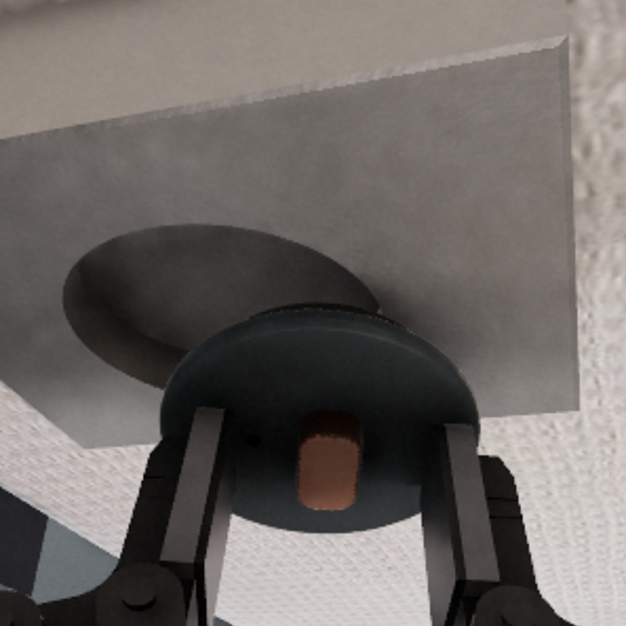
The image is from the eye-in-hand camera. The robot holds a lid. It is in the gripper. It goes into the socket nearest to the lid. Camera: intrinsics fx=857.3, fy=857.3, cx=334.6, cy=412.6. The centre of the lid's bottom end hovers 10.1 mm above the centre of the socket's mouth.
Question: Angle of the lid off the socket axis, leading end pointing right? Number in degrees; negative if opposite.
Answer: 1
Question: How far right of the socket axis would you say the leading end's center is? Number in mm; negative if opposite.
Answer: 20.1
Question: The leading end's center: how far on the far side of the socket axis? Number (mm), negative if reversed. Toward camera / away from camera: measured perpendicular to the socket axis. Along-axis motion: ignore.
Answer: 5.6
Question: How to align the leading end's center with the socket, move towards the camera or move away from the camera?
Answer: Towards
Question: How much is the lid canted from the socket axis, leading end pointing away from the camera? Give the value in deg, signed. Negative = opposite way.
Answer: 16
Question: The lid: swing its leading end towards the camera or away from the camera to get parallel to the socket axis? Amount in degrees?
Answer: 16° towards
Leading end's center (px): (321, 396)
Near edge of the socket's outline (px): (225, 225)
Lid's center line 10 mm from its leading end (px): (319, 433)
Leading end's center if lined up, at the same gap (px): (220, 372)
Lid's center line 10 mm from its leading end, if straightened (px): (319, 441)
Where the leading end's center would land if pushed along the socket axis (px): (324, 352)
